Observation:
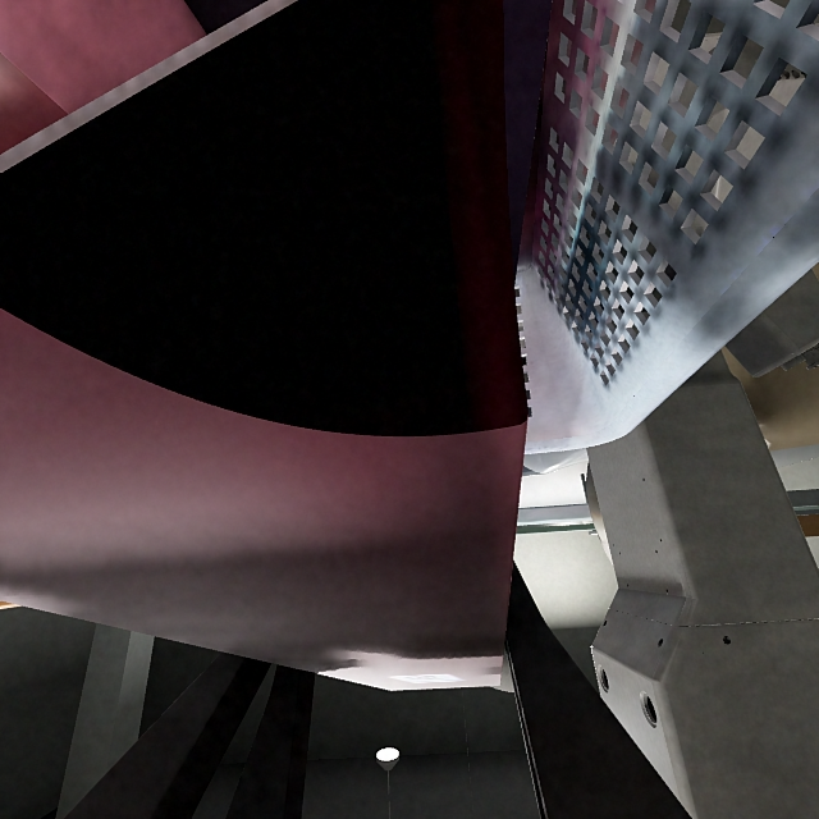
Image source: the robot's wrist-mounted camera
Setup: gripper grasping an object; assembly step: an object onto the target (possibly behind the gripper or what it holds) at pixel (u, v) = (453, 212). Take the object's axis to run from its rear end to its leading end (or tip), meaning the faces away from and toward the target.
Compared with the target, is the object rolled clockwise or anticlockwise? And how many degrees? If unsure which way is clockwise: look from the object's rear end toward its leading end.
0 deg
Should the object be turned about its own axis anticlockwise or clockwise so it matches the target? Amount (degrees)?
0 deg
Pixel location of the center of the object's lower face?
(395, 467)
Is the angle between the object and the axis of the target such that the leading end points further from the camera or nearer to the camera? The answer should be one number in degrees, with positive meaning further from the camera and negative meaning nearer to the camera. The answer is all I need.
17
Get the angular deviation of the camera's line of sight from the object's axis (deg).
60
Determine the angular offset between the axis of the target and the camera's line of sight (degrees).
43
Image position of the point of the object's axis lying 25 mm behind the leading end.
(395, 541)
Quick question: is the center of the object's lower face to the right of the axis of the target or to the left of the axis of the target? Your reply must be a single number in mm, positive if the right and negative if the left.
-28
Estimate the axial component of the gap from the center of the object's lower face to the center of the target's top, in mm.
91
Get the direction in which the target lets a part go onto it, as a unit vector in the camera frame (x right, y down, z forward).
[-0.06, -0.93, 0.36]
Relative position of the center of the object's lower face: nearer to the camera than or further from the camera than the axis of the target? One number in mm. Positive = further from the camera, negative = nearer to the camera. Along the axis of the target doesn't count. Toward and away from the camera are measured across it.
19
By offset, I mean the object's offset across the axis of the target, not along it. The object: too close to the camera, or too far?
Too far
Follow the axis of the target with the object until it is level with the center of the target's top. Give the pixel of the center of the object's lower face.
(386, 257)
